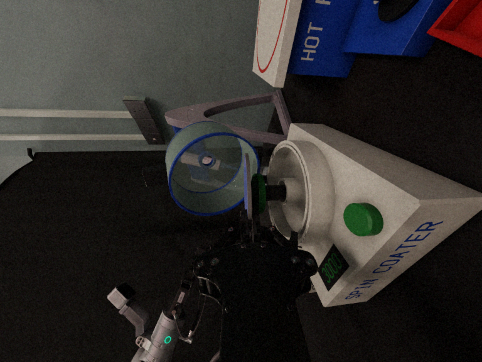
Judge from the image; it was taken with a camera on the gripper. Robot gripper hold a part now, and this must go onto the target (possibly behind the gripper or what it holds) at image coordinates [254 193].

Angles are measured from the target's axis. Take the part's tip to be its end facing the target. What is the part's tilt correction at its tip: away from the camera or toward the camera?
The tip needs 7° away from the camera.
